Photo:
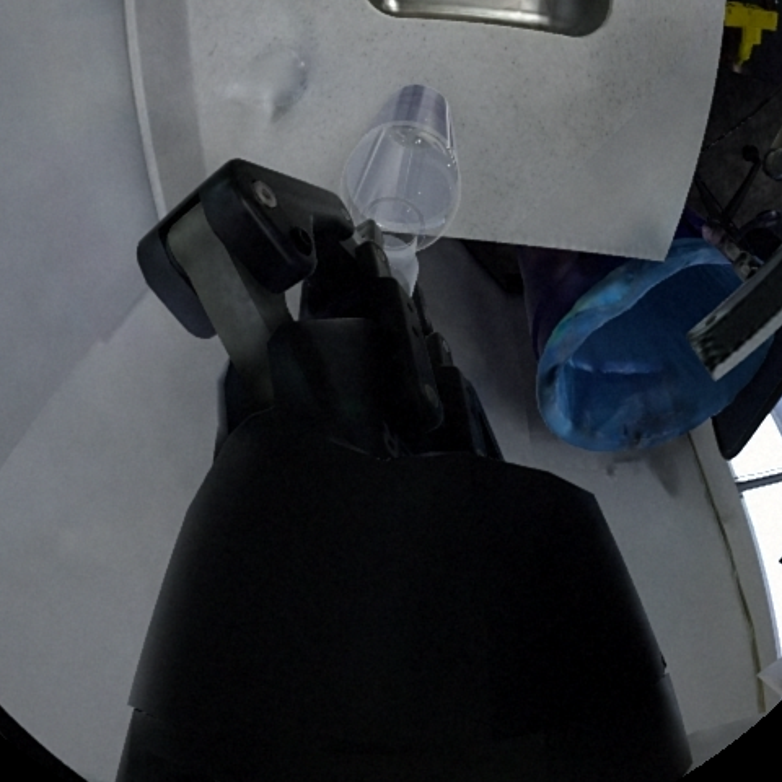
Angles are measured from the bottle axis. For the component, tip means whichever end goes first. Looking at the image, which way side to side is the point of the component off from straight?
Right
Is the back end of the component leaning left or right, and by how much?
Left, 6°
